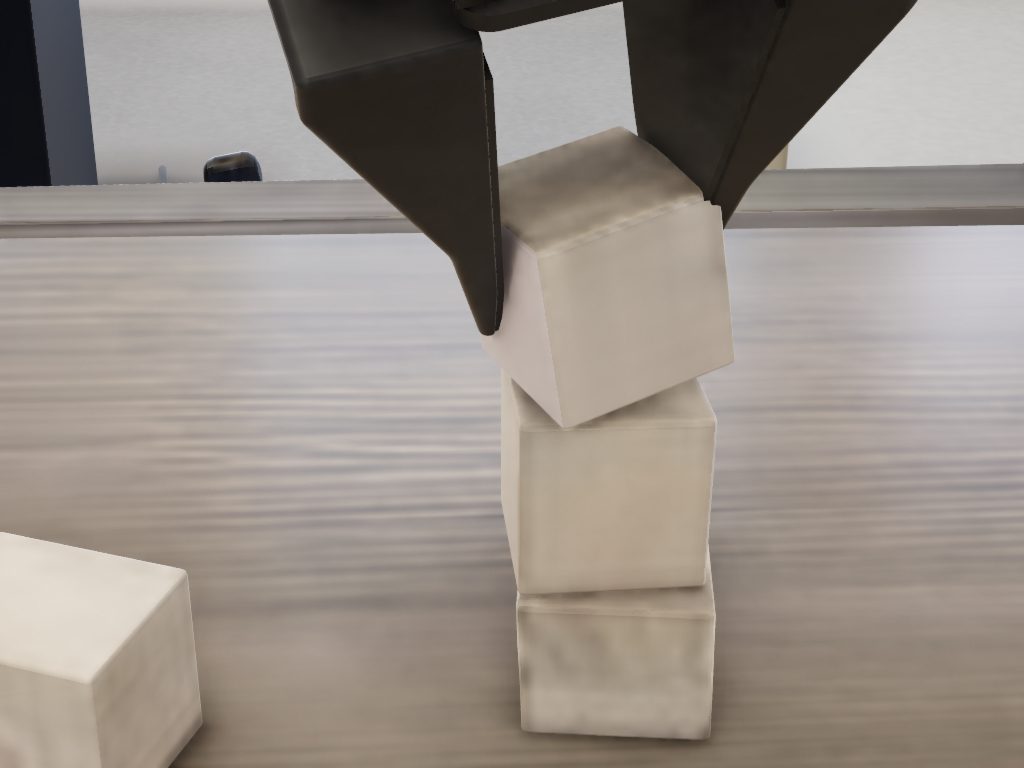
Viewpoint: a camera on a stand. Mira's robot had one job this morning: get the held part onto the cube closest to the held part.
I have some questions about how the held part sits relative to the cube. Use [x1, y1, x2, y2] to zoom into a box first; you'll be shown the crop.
[370, 80, 790, 500]
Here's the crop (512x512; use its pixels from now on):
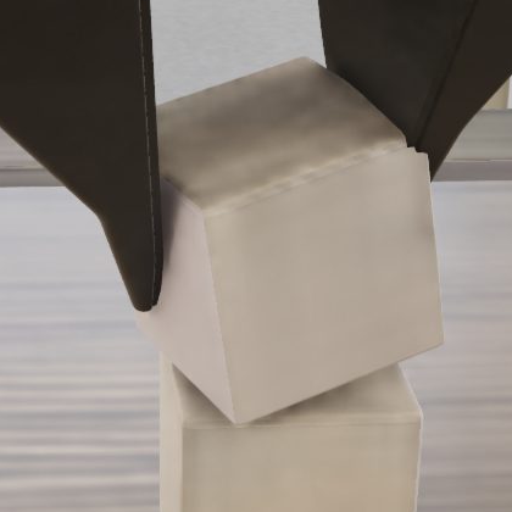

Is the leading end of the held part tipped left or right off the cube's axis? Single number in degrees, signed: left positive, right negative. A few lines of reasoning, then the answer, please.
Leading end at (287, 335)
20 mm back along its center line: (268, 192)
If it were straight, that would be at (293, 185)
The difference has a component of 25.3 px left
At about 8.4 px/mm, that's 25.3 / 8.4 = 3.0 mm
Its top leans asin(3.0 / 20) = 9° that way, so its leading end points right
So: -9

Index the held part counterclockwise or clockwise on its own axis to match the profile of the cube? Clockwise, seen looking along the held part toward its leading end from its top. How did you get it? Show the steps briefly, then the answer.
Across its leading end, its midline runs from (182, 374) to (389, 297)
Matched to the cube, that would run from (171, 355) to (403, 314)
So it's rolled about 20° counterclockwise
So: clockwise

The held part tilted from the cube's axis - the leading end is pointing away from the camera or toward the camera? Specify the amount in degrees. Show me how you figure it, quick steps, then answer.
If it were straight, the held part would be seen about 64° from end-on
It's seen about 59° from end-on
Its top leans 64 - 59 = 5° toward the camera, so its leading end points away from the camera
So: away, 5°
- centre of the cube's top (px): (286, 361)
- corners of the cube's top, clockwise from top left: (159, 313), (381, 307), (426, 413), (181, 421)
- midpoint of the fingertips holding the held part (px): (242, 239)
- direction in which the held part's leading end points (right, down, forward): [0.14, 0.84, 0.52]
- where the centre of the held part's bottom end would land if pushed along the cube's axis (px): (286, 363)
